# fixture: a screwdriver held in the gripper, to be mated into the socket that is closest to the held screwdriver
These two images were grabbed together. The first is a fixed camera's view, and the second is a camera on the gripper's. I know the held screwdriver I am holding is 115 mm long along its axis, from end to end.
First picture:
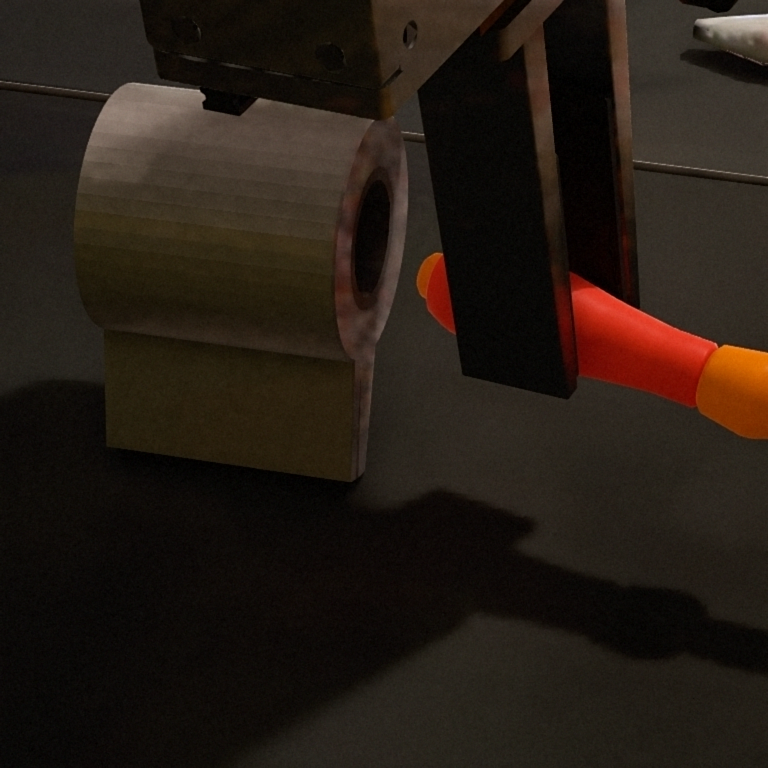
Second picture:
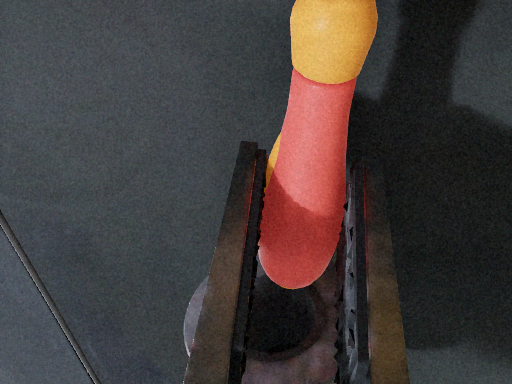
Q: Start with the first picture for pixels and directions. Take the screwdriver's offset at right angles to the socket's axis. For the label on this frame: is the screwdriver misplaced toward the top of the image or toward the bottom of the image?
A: Bottom
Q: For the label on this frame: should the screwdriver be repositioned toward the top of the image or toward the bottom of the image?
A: Top
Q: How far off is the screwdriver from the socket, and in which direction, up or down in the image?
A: 5.5 mm down
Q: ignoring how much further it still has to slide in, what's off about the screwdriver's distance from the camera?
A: it's too close
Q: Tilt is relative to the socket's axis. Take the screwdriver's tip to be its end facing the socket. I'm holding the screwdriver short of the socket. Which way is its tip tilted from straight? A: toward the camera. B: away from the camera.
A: B
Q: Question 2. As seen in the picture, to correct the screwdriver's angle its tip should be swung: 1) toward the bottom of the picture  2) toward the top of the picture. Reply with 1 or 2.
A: 1
